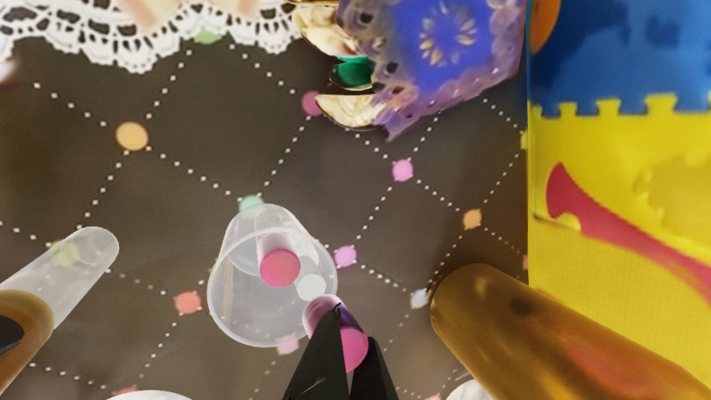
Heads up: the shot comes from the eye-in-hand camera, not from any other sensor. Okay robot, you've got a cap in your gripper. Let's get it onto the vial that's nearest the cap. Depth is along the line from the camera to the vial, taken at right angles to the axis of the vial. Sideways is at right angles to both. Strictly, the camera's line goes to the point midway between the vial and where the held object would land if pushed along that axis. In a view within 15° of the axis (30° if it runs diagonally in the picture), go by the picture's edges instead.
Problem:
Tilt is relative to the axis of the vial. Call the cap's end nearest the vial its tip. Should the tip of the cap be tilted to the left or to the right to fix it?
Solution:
The tip should be tilted to the right.

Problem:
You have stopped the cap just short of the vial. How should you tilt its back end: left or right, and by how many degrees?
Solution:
Left, 3.8°

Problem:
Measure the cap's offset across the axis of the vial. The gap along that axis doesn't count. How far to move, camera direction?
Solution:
2.1 mm toward the camera.
